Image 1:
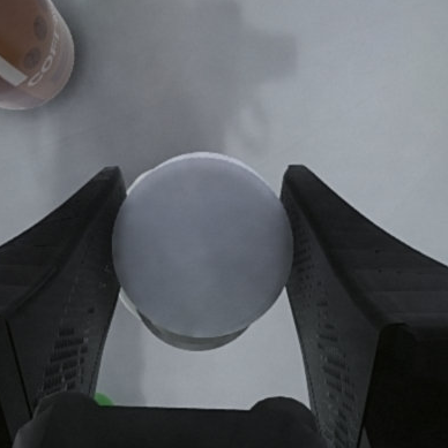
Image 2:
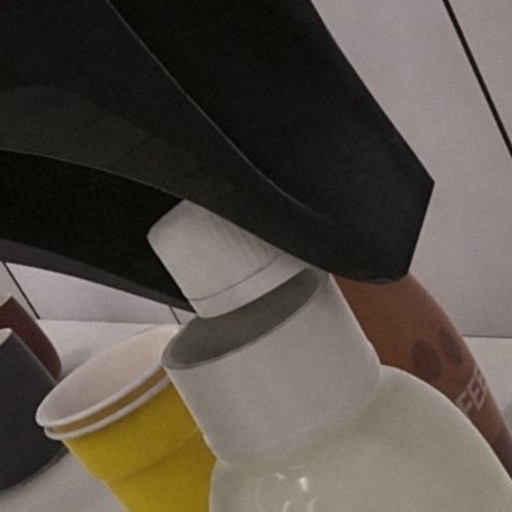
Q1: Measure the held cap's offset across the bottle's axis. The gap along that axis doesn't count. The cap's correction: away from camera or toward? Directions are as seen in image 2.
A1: Toward the camera.
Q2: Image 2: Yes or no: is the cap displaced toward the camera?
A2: No
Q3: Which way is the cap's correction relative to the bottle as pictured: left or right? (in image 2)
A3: Left
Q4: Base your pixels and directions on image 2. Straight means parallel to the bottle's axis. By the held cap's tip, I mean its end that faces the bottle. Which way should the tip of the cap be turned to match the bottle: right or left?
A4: Left
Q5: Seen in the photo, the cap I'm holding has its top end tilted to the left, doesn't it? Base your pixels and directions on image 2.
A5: Yes
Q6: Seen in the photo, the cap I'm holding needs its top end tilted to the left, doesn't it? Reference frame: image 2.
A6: No
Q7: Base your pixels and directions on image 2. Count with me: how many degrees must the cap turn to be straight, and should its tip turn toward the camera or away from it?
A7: 3.8 degrees, away from the camera.
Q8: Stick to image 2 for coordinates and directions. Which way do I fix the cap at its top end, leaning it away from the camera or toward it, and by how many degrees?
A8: Toward the camera, 3.8°
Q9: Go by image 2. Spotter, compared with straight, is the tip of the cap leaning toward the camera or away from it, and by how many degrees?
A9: Toward the camera, 3.8°
